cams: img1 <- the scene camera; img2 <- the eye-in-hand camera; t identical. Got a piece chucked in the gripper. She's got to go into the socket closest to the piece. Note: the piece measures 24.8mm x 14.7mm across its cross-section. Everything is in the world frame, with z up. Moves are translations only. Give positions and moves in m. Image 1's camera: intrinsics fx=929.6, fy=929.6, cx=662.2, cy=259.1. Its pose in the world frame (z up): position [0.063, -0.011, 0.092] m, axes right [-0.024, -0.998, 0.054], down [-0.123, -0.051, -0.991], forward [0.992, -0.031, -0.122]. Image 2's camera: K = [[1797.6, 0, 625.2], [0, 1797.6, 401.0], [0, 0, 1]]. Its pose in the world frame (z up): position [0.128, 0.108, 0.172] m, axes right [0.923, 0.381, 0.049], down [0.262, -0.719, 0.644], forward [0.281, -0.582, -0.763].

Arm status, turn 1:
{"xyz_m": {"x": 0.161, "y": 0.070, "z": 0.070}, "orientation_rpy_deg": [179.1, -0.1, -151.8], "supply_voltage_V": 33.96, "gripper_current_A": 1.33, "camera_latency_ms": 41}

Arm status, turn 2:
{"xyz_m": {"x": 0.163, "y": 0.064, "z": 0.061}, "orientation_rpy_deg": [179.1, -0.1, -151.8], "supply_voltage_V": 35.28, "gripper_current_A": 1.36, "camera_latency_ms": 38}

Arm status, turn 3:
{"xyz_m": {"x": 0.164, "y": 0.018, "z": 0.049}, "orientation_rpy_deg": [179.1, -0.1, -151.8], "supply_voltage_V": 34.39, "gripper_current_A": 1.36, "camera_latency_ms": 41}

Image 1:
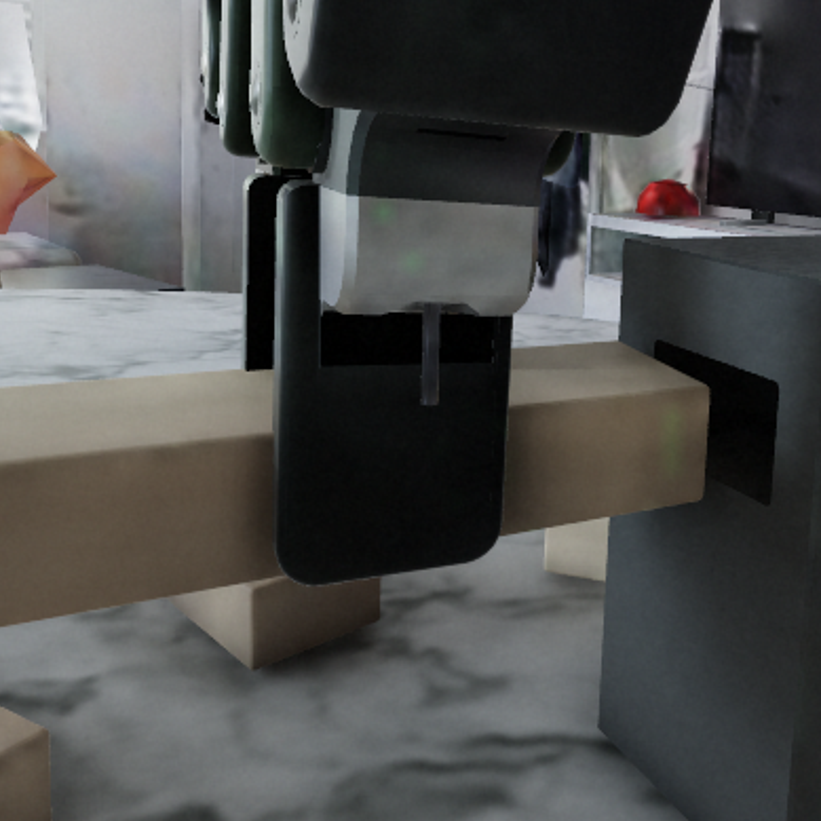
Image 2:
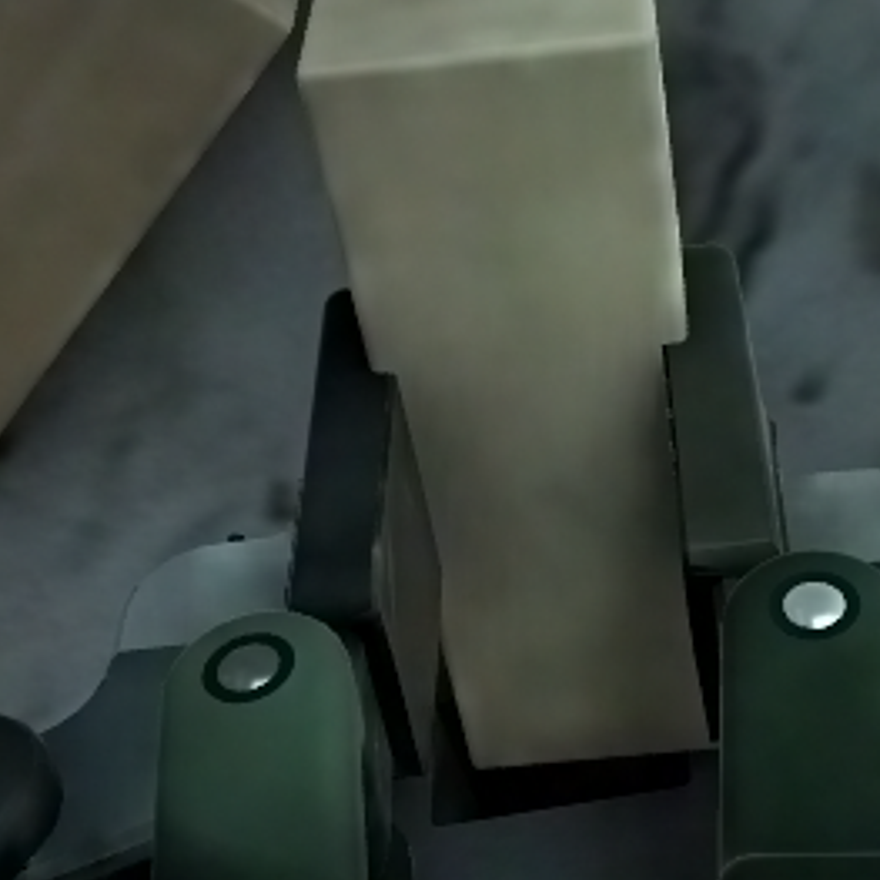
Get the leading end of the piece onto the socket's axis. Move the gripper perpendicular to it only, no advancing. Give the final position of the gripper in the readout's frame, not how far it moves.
{"x": 0.160, "y": 0.015, "z": 0.050}

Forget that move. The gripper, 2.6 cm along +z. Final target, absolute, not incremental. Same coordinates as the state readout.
{"x": 0.164, "y": 0.018, "z": 0.075}
